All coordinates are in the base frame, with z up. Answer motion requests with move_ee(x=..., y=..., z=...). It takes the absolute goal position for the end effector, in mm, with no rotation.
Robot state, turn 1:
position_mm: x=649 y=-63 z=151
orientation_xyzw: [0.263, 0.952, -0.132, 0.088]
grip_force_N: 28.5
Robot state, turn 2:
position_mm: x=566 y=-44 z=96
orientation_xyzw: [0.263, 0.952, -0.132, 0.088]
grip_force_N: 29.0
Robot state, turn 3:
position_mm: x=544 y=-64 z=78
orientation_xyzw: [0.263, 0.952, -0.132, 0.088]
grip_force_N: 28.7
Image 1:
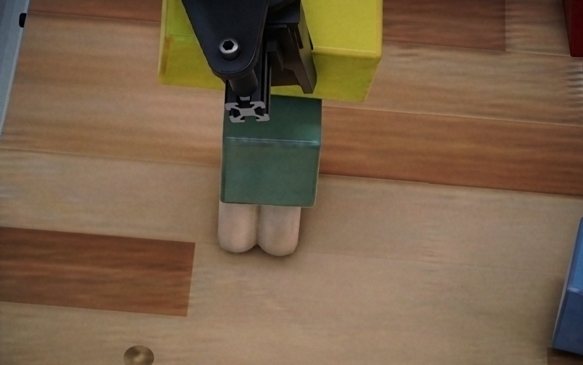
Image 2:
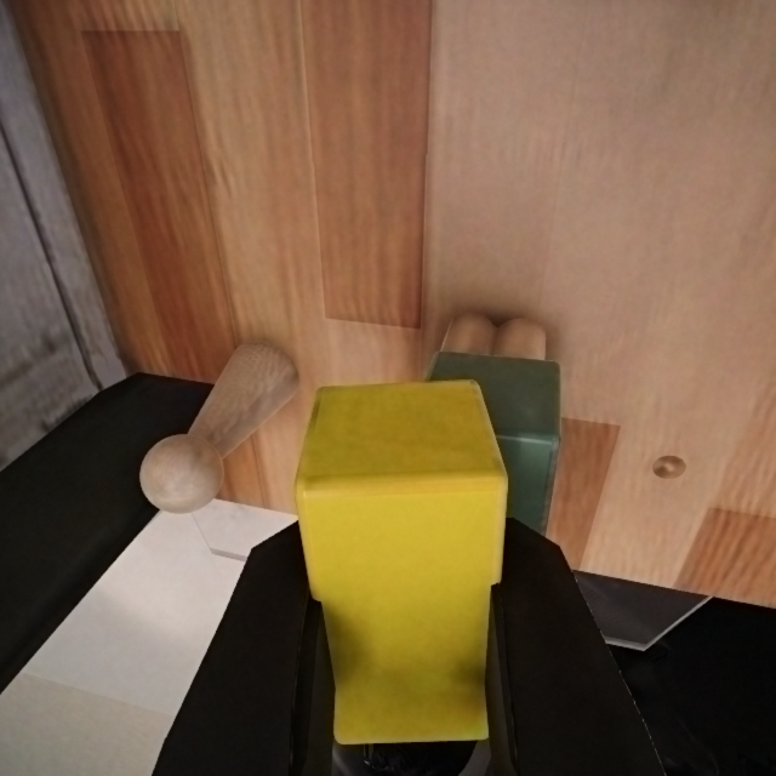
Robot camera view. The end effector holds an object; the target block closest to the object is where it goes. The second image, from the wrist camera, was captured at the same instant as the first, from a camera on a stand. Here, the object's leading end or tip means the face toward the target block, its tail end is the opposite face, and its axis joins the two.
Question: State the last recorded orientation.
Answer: [0.263, 0.952, -0.132, 0.088]
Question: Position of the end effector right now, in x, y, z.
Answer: x=544 y=-64 z=78
